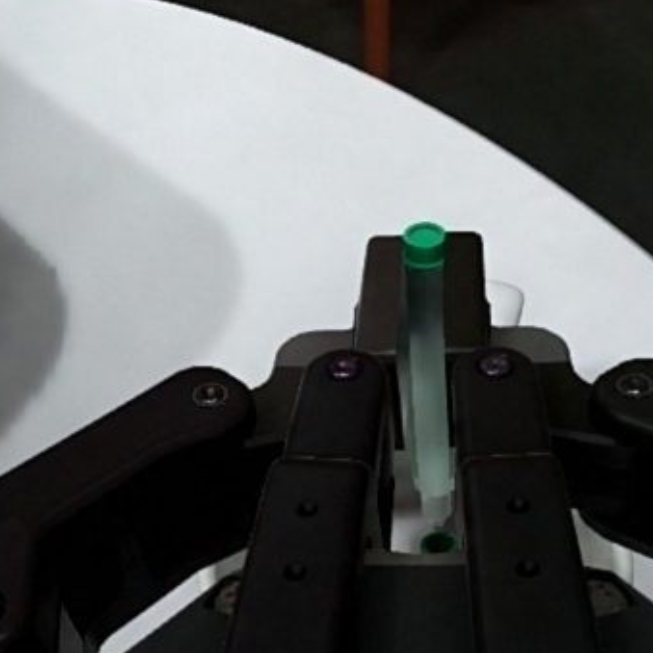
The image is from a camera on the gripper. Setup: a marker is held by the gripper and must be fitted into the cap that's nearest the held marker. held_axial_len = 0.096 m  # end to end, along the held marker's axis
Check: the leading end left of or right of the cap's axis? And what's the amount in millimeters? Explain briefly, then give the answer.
Leading end at (437, 528), cap at (439, 544)
Gap along the axis ≈ 9.1 mm
Pushed straight in, it lands at (438, 550)
Its miss has a component of 0.9 px left
Scale that way ≈ 3.88 px/mm
Offset = 0.9 / 3.88 = 0.2 mm
Final answer: left, 0.2 mm

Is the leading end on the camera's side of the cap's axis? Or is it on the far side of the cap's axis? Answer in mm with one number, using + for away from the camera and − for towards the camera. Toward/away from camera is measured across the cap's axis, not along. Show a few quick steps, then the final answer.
Leading end at (437, 528), cap at (439, 544)
Gap along the axis ≈ 9.1 mm
Pushed straight in, it lands at (438, 550)
Its miss has a component of 6.1 px towards the camera
Scale that way ≈ 2.79 px/mm
Offset = 6.1 / 2.79 = 2.2 mm
Final answer: -2.2

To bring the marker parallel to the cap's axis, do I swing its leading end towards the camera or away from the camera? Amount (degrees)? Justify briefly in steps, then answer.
If it were straight, the marker would be seen about 41° from end-on
It's seen about 33° from end-on
Its back end leans 41 - 33 = 8° towards the camera, so its leading end points away from the camera
Final answer: towards, 8 degrees
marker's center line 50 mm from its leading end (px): (430, 403)
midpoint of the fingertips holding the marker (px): (426, 277)
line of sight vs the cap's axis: 40 degrees
